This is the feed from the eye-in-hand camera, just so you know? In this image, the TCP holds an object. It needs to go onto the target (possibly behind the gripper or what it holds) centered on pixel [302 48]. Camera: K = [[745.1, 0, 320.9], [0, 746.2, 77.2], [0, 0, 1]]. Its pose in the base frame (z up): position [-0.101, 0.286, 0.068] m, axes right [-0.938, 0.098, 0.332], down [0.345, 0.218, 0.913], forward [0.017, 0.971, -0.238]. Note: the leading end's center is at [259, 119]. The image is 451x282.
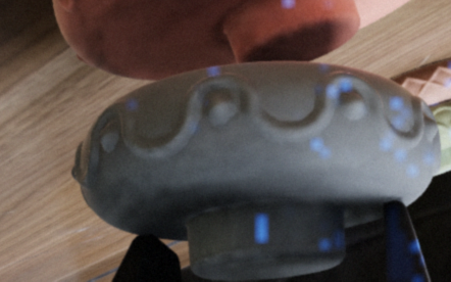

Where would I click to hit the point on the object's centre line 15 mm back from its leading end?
[264, 202]

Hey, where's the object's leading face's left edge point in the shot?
[106, 136]

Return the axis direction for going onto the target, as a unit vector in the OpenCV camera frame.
[-0.33, -0.91, 0.24]

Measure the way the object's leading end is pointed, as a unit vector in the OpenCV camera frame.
[-0.09, -0.92, 0.38]

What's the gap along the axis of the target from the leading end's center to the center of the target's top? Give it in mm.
13.0 mm

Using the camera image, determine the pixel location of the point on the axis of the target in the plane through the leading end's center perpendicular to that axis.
[323, 109]

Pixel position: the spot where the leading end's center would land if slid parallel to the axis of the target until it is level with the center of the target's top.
[237, 53]

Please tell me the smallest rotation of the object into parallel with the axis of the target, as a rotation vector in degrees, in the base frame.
[-9, -13, 0]

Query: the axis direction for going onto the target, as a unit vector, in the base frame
[0.00, 0.00, -1.00]

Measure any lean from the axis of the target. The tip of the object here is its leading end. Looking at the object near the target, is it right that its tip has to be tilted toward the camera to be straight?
Yes

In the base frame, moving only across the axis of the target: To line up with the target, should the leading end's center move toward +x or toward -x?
-x

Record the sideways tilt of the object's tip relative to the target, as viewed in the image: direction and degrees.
Right, 14°

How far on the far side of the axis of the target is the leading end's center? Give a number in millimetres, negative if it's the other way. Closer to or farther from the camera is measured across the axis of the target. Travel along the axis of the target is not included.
-10.8

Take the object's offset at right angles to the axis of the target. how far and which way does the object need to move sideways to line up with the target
11.9 mm right

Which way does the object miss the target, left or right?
left
